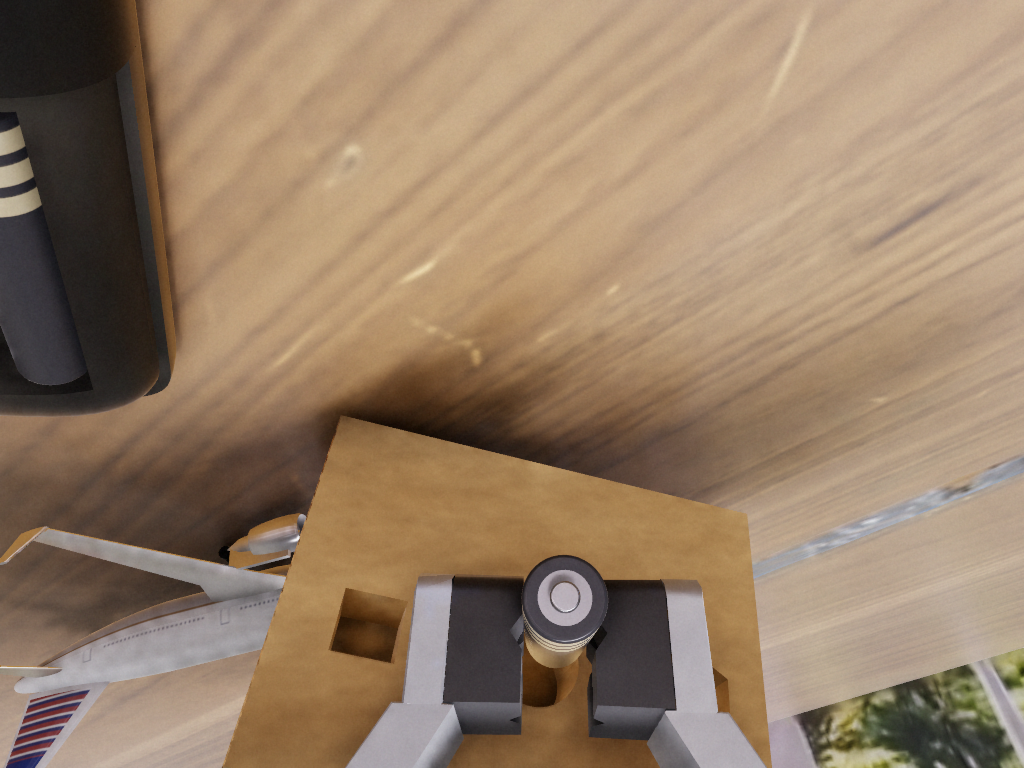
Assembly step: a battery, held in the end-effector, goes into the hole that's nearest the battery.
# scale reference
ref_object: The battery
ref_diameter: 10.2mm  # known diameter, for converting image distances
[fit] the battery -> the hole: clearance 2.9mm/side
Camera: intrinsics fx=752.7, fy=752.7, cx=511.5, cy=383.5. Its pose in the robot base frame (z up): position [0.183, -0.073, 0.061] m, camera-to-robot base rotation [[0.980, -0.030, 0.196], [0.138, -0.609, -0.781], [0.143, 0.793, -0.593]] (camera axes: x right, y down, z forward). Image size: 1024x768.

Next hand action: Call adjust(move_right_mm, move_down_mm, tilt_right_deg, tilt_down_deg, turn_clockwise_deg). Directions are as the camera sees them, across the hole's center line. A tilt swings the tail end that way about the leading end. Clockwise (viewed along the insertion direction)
adjust(-0.6, 0.8, 15, -15, 0)
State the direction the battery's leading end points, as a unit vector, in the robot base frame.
[0.19, -0.96, -0.21]
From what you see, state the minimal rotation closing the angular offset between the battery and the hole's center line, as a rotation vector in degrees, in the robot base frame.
[-12, 1, -17]
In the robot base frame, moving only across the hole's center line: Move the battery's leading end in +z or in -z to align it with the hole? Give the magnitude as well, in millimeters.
+z, 0.7 mm
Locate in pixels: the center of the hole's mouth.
[535, 660]
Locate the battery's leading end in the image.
[555, 636]
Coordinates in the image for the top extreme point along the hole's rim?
[535, 616]
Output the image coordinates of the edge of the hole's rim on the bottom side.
[536, 707]
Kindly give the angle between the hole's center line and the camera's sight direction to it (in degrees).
24 degrees
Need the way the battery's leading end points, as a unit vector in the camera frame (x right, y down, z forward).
[0.03, 0.41, 0.91]
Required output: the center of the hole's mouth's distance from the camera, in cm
14.4 cm
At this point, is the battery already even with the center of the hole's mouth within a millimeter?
no
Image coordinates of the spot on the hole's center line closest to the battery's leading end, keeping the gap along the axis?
[551, 640]
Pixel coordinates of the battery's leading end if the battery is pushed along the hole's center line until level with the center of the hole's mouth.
[539, 656]
